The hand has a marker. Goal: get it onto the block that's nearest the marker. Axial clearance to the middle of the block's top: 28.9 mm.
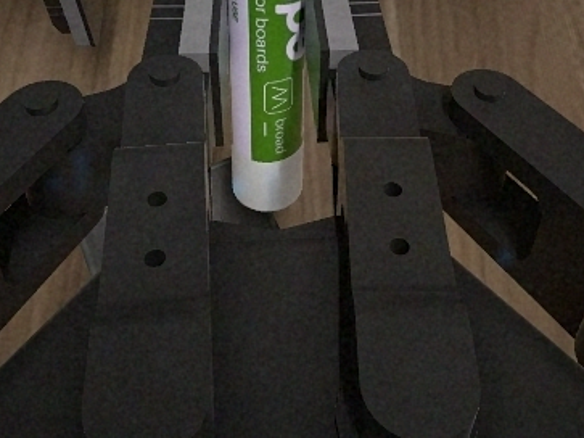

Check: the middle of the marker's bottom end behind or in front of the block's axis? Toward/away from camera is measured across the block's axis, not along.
Behind
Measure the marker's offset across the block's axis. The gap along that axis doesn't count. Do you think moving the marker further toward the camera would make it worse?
No
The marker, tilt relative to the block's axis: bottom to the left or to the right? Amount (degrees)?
Left, 2°
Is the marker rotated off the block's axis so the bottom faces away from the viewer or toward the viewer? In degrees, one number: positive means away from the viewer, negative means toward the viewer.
-14
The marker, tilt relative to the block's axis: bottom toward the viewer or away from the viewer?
Toward
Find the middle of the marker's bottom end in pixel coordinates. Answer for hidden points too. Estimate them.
(267, 184)
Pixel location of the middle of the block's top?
(192, 261)
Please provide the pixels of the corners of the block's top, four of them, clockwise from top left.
(71, 221), (241, 150), (319, 304), (131, 398)
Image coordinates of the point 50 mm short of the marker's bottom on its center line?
(266, 33)
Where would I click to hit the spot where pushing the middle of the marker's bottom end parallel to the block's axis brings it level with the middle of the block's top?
(269, 230)
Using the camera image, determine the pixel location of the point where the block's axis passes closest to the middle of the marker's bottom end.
(181, 218)
